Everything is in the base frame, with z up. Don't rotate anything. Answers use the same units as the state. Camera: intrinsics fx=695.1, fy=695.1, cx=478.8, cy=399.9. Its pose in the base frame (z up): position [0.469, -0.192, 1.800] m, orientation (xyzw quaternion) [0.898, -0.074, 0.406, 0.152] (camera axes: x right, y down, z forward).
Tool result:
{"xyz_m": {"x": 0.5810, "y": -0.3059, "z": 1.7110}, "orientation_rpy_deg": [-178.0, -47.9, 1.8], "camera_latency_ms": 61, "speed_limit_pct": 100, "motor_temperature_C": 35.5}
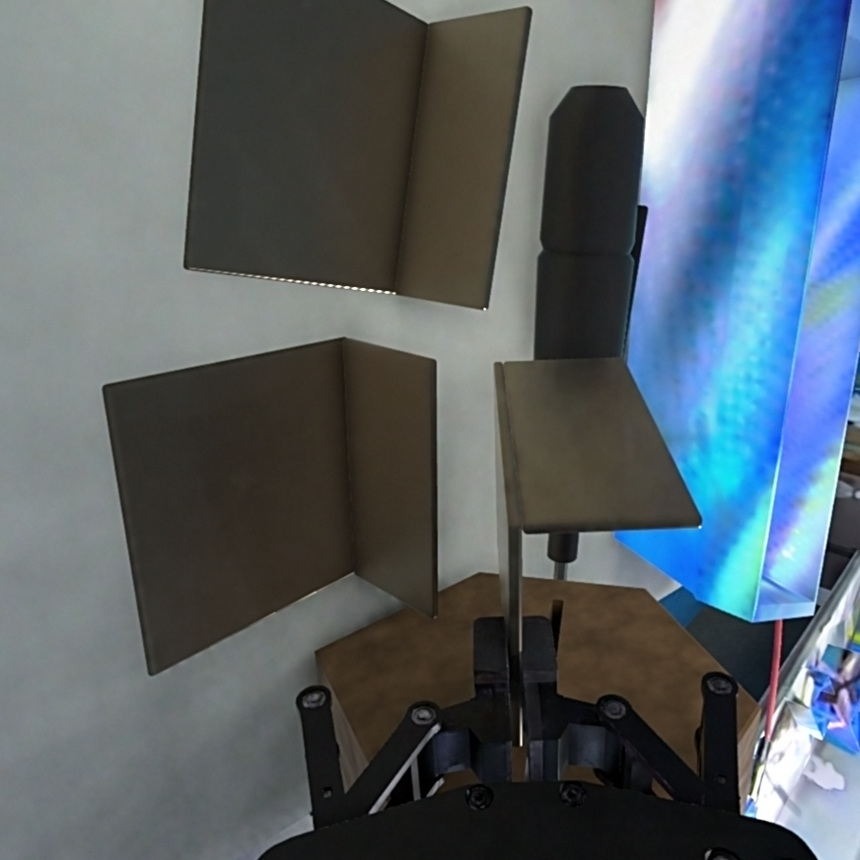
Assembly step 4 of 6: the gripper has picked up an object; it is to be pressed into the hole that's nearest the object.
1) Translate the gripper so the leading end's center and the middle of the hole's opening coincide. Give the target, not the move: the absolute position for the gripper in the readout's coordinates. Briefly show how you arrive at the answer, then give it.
Now at {"x": 0.5810, "y": -0.3059, "z": 1.7110}
Move by {"x": 0.0058, "y": -0.0166, "z": 0.0107}
x: 0.5810 + 0.0058 = 0.5868
y: -0.3059 - 0.0166 = -0.3225
z: 1.7110 + 0.0107 = 1.7217
=> {"x": 0.5868, "y": -0.3225, "z": 1.7217}
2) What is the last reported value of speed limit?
100%
